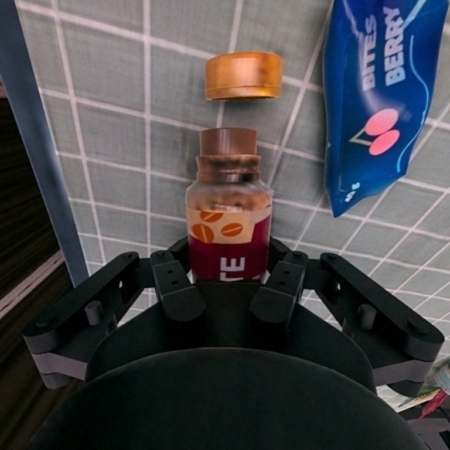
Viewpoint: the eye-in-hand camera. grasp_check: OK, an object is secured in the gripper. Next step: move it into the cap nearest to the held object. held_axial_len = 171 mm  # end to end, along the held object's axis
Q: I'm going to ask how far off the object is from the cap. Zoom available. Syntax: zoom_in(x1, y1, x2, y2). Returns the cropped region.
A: zoom_in(70, 70, 330, 330)
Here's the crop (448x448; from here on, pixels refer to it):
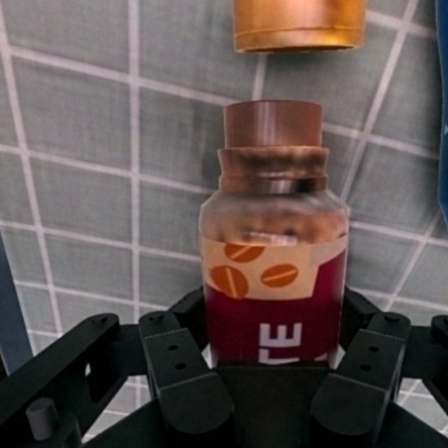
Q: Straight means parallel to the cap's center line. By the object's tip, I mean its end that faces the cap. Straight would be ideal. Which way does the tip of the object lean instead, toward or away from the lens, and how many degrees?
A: Away from the lens, 13°
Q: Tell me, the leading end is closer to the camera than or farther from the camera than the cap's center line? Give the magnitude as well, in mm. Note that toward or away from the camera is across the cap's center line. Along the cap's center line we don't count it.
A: Unclear from this view: somewhere between 14 mm closer and 6 mm farther. I'd look again from closer, or from another side.
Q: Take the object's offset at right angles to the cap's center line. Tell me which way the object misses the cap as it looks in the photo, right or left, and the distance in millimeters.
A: Left, 8 millimeters
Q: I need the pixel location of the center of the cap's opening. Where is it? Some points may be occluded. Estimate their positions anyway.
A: (297, 49)
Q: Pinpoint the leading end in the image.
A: (273, 108)
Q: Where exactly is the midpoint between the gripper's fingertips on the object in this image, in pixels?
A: (274, 299)
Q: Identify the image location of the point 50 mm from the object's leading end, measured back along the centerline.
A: (273, 252)
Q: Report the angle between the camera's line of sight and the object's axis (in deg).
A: 82 deg
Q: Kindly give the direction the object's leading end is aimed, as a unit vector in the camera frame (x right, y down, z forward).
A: [-0.01, -0.95, -0.33]
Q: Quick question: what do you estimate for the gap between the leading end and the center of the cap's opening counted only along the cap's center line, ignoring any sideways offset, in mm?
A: 16 mm
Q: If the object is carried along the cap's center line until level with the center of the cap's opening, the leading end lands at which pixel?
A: (272, 50)
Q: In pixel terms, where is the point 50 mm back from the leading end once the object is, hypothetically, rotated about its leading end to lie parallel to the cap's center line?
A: (274, 241)
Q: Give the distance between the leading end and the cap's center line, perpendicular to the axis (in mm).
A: 8 mm
